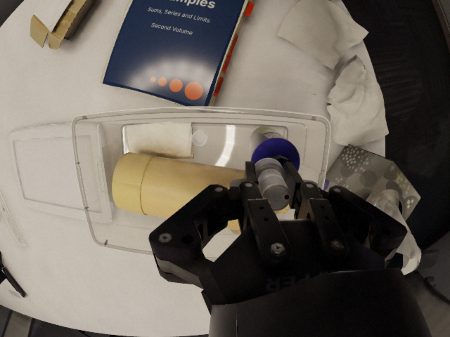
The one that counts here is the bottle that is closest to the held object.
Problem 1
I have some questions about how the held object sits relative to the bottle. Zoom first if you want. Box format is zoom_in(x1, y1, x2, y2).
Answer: zoom_in(220, 120, 320, 220)
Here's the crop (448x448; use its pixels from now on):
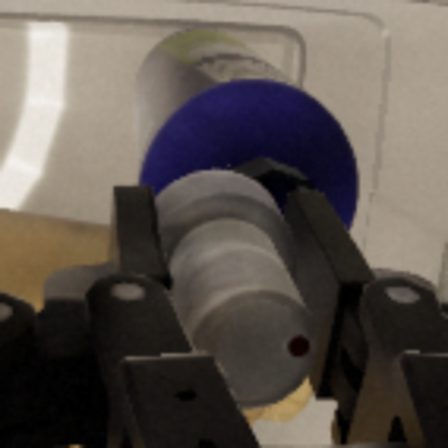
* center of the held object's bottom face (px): (211, 241)
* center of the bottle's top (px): (273, 223)
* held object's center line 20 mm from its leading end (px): (231, 280)
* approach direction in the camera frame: [0.01, -0.28, 0.96]
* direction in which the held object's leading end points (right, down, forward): [0.02, -0.30, 0.95]
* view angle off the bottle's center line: 21.9 degrees
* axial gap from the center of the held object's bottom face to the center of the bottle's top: 12.0 mm
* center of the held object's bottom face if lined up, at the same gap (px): (288, 241)
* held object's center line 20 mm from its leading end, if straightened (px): (232, 277)
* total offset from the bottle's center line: 15.0 mm
